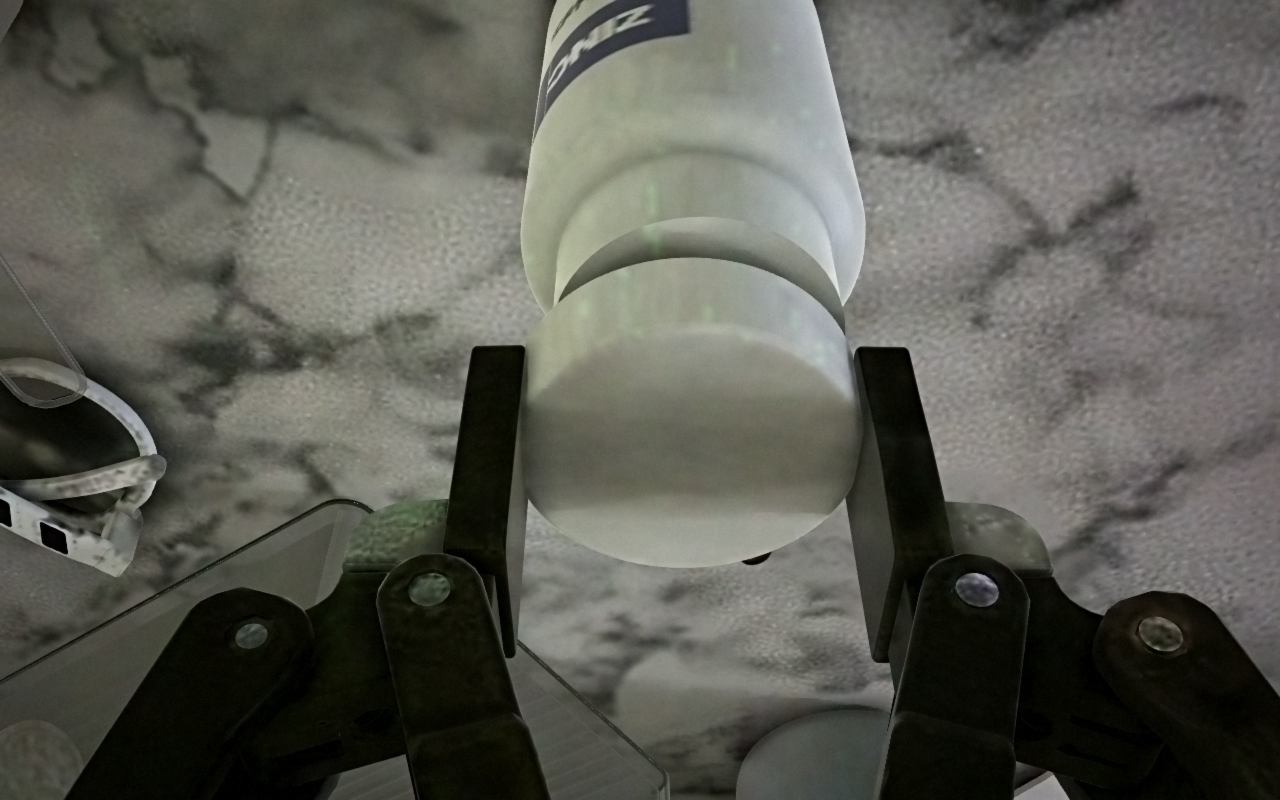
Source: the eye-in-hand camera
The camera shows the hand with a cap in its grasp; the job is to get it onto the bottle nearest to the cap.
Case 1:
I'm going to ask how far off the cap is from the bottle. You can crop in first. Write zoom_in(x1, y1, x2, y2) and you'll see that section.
zoom_in(270, 60, 920, 710)
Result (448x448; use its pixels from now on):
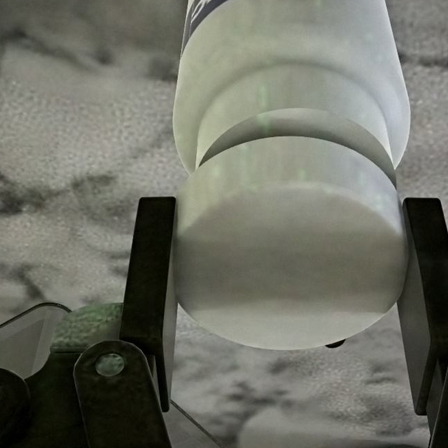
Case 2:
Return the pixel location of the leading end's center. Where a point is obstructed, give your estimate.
x=286, y=227
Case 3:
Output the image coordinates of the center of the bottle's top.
x=295, y=194
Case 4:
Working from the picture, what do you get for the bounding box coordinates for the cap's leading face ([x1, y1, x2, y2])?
[170, 134, 402, 304]
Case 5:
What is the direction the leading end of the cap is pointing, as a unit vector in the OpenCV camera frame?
[-0.01, -0.69, 0.72]
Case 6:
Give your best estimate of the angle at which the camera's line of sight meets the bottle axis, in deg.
37
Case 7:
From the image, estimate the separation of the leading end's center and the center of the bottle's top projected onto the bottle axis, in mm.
3
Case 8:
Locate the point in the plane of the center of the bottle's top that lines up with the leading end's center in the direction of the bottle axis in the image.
x=286, y=218
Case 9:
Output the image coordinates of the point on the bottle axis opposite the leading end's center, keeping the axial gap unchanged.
x=295, y=203
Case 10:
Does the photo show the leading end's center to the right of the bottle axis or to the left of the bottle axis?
Left
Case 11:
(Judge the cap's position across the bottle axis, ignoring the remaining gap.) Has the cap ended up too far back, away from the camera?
Yes
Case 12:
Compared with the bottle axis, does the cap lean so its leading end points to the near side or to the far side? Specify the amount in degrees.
4° to the near side
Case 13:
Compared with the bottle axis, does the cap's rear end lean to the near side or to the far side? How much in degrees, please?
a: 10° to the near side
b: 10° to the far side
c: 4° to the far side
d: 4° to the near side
c
